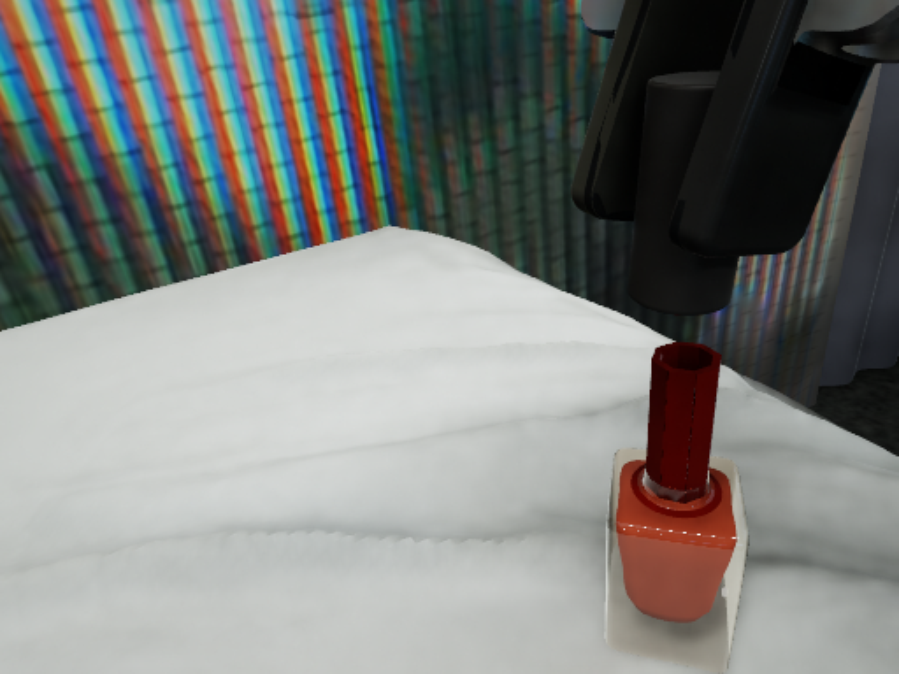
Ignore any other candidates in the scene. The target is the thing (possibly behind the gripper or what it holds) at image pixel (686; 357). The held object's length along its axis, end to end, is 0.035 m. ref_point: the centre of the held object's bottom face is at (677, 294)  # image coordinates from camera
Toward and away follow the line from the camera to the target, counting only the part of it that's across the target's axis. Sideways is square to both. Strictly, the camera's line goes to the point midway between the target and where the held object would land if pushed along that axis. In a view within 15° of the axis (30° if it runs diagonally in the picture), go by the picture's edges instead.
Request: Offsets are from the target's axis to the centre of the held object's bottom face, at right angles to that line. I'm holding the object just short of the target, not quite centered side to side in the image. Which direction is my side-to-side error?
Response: Leftward.
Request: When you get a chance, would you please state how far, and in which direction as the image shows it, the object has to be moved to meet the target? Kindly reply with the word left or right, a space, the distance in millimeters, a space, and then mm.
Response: right 2.3 mm
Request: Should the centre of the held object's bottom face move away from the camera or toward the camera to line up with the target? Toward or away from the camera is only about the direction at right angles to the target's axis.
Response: away
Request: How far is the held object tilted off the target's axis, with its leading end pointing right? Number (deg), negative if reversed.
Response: -3
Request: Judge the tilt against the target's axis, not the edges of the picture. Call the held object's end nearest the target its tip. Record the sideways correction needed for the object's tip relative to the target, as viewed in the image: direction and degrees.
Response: Right, 3°
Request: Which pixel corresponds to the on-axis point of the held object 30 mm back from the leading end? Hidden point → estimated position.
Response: (703, 111)
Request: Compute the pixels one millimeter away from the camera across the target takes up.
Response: 2.6
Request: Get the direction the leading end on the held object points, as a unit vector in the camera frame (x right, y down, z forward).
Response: [0.06, 0.87, 0.49]
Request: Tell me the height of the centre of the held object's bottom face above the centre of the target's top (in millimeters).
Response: 15.2 mm
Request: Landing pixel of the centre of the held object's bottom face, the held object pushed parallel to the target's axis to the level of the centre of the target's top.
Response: (672, 369)
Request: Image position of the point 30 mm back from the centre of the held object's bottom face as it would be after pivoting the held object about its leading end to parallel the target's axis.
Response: (690, 111)
